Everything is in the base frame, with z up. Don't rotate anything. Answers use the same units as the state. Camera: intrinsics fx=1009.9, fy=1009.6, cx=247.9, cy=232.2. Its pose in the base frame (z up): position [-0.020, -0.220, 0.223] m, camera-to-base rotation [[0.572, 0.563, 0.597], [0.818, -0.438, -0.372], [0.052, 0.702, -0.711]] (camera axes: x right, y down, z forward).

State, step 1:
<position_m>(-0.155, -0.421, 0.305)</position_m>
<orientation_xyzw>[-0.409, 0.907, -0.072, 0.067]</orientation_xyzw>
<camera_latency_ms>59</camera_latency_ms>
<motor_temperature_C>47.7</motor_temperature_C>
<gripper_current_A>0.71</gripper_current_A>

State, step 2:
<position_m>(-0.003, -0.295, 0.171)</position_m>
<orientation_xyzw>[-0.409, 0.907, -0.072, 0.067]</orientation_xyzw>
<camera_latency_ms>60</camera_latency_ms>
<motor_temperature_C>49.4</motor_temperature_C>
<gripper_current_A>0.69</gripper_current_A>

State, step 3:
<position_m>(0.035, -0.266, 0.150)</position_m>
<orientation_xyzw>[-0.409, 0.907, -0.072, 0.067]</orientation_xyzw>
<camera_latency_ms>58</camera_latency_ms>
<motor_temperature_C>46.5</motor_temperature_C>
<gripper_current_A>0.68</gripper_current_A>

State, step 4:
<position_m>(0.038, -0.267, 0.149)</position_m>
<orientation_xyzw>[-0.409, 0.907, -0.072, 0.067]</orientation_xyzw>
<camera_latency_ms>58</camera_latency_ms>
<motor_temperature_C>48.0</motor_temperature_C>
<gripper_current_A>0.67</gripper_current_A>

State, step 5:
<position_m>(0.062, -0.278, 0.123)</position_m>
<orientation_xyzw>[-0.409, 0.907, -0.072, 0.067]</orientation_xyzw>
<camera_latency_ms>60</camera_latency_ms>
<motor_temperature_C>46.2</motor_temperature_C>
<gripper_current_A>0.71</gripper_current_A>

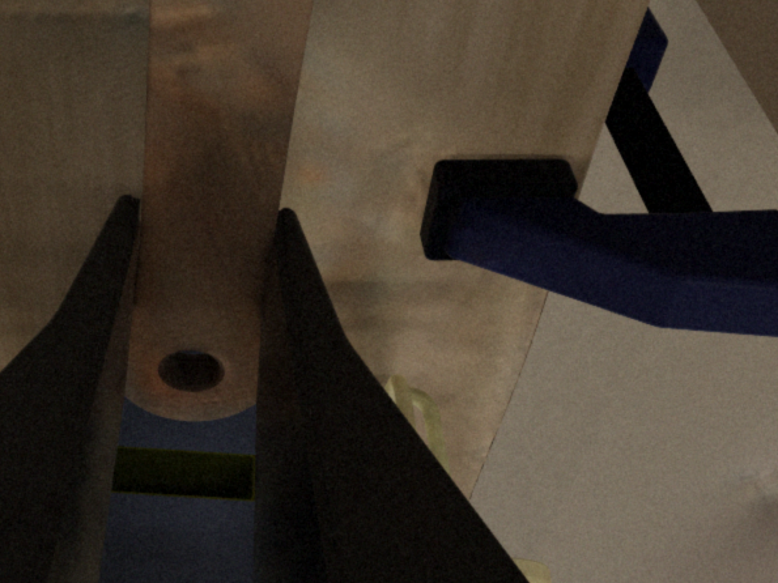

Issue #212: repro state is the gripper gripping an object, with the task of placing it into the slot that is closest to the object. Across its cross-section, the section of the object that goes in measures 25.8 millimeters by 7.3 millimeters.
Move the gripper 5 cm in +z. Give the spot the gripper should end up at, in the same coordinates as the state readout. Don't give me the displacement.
(0.062, -0.278, 0.173)
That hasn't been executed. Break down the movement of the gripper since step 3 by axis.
(0.027, -0.012, -0.027)
